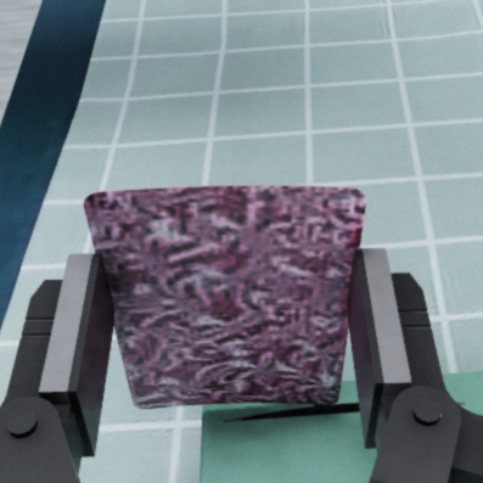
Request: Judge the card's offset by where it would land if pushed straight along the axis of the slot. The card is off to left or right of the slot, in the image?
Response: Left
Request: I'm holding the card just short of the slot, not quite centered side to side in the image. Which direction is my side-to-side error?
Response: Leftward.
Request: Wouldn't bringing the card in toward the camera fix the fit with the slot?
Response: Yes
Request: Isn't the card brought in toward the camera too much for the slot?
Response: No
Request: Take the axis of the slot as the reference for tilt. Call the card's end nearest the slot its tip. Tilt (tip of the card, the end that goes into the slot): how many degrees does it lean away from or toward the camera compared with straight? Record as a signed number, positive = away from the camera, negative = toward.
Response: 4.1°
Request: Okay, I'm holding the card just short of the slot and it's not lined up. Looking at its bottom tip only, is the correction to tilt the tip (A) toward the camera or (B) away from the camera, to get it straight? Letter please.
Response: A
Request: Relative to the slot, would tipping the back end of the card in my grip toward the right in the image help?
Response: No
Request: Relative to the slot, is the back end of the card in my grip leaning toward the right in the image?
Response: Yes
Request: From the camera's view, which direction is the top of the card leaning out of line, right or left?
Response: Right
